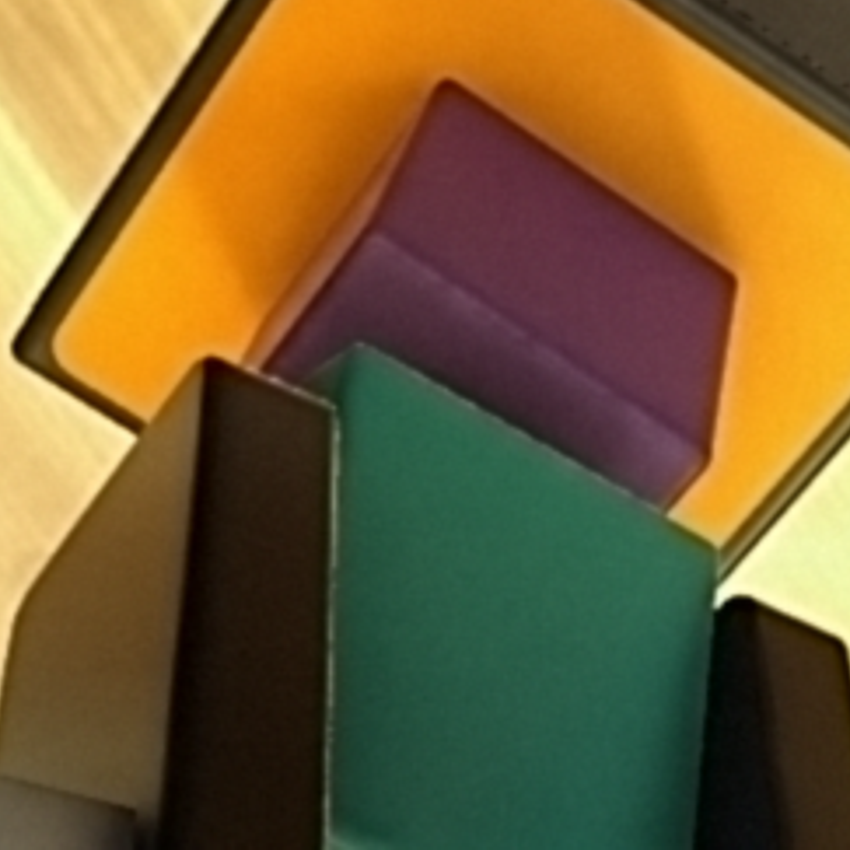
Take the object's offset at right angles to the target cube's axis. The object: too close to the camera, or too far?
Too close

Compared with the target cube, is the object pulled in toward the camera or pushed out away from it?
Pulled in

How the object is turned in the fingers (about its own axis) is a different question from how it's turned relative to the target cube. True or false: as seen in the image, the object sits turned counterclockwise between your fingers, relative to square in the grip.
False

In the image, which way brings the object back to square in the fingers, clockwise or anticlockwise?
anticlockwise

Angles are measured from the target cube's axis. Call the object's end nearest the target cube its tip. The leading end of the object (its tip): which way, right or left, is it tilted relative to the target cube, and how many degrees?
Left, 8°

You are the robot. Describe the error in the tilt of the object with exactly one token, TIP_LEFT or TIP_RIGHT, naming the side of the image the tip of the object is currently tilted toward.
TIP_LEFT

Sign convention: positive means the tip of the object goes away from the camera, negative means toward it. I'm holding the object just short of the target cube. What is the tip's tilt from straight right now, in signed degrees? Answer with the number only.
-24

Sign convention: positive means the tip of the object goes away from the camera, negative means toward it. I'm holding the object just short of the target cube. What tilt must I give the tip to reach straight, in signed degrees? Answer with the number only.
24

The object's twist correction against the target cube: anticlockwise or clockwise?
The twist correction is anticlockwise.

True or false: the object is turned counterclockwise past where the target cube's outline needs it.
False

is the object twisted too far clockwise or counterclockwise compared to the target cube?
clockwise
